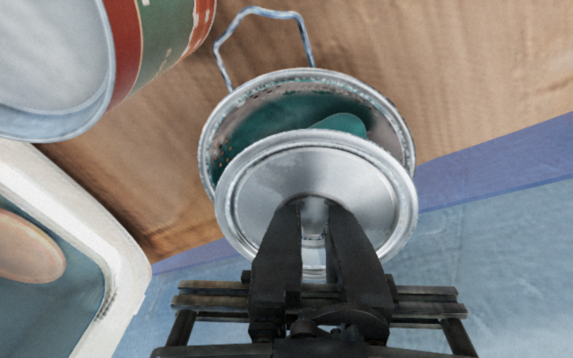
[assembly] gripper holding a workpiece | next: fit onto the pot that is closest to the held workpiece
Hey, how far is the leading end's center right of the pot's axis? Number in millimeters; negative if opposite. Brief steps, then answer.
Leading end at (312, 216), pot at (303, 179)
Gap along the axis ≈ 2.0 mm
Pushed straight on, it lands at (312, 214)
Its miss has a component of 10.5 px right
Scale that way ≈ 2.03 px/mm
Offset = 10.5 / 2.03 = 5.2 mm
Answer: 5.2
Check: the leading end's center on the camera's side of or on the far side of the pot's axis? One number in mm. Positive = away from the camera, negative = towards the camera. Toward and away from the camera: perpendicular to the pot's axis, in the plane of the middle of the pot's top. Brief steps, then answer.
Leading end at (312, 216), pot at (303, 179)
Gap along the axis ≈ 2.0 mm
Pushed straight on, it lands at (312, 214)
Its miss has a component of 34.5 px away from the camera
Scale that way ≈ 1.55 px/mm
Offset = 34.5 / 1.55 = 22.3 mm
Answer: 22.3
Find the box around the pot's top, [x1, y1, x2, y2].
[196, 68, 416, 249]
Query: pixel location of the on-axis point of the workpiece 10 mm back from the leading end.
(312, 231)
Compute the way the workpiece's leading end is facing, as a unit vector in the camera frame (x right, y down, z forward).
[0.09, -0.59, 0.80]
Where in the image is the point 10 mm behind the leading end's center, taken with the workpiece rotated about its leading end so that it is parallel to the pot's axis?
(312, 231)
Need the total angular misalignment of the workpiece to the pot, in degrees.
1
